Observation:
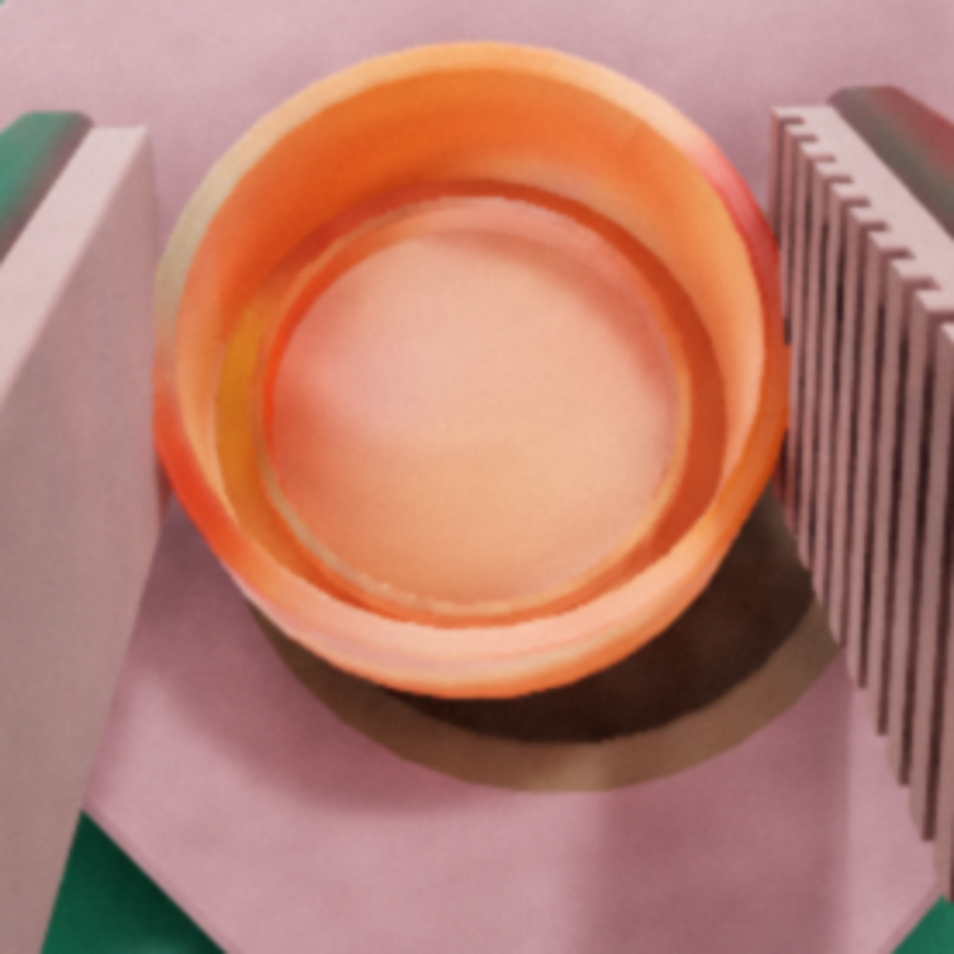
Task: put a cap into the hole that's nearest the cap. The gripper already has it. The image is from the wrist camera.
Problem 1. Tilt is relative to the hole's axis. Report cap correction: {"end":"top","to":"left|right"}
{"end":"top","to":"left"}

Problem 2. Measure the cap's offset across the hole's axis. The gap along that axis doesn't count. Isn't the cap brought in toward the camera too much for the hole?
No
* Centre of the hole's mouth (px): (555, 452)
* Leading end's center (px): (470, 421)
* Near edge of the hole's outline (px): (576, 744)
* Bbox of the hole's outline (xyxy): [264, 188, 850, 742]
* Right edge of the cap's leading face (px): (753, 408)
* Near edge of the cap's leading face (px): (486, 703)
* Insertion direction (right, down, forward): [0.07, 0.32, 0.95]
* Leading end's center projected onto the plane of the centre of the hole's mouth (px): (472, 438)
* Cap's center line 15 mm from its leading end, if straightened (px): (457, 322)
